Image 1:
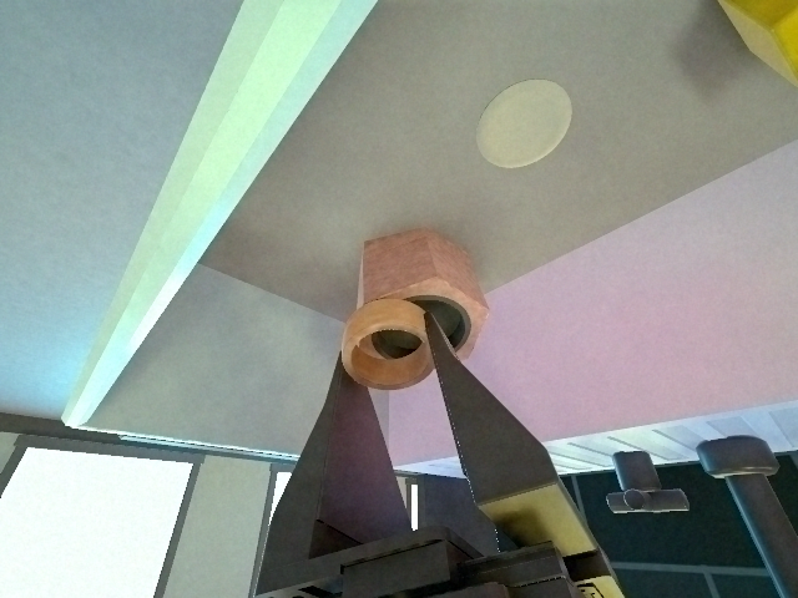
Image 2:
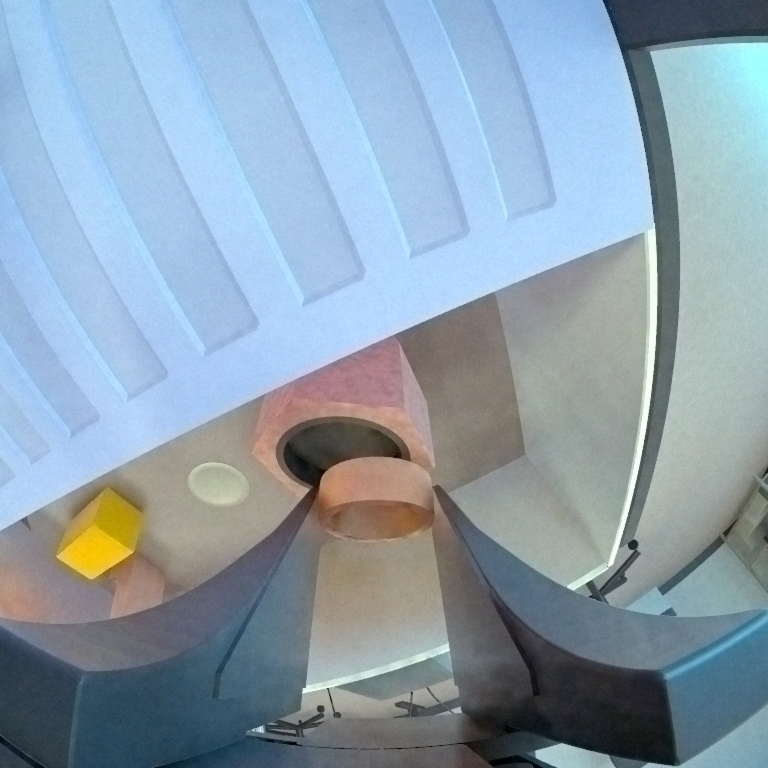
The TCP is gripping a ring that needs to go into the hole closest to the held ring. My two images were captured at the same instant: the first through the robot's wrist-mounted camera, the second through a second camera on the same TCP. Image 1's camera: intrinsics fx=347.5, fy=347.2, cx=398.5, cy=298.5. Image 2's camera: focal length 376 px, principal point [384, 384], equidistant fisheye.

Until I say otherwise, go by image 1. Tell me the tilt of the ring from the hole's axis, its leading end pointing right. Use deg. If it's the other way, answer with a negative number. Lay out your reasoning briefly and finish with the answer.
Leading end at [389, 334]
10 mm back along its center line: [390, 349]
If it were straight, that would be at [391, 350]
The difference has a component of 0.8 px left
At about 2.3 px/mm, that's 0.8 / 2.3 = 0.3 mm
Its back end leans asin(0.3 / 10) = 2° that way, so its leading end points right
=> +2
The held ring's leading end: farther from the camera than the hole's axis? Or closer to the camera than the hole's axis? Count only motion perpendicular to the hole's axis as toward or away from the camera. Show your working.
Image 1: leading end at [389, 334], hole at [421, 333]
Image 2: leading end at [375, 484], hole at [342, 461]
Let g be the gap along the axis, d the offset away from image 1's camera, and s the offset to the right in image 1
s ≈ -14.7 mm
In image 1 it looks -2.6 mm out along the axis: 0.73 g + 0.69 d + 0.04 s = -2.6
In image 2 it looks 7.7 mm out along the axis: 0.81 g - 0.56 d - 0.15 s = 7.7
Solving: g = 2.8 mm, d = -5.8 mm
=> closer
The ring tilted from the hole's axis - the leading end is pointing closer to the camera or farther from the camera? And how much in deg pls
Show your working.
Leading end at [389, 334]
10 mm back along its center line: [390, 349]
If it were straight, that would be at [391, 350]
The difference has a component of 1.2 px closer to the camera
At about 1.55 px/mm, that's 1.2 / 1.55 = 0.8 mm
Its back end leans asin(0.8 / 10) = 5° that way, so its leading end points farther from the camera
=> farther, 5°
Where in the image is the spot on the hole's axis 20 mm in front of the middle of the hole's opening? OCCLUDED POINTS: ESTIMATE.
[427, 367]
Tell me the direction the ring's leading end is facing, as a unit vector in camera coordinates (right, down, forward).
[-0.05, -0.59, 0.81]
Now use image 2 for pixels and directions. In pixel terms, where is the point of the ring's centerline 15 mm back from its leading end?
[376, 522]
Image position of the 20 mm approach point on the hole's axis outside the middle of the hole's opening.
[339, 512]
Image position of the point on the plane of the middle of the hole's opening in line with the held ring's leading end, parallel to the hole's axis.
[375, 478]
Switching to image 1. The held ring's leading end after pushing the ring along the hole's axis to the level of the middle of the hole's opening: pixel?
[389, 329]
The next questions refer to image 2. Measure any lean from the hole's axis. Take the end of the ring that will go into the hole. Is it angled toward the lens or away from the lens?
Toward the lens
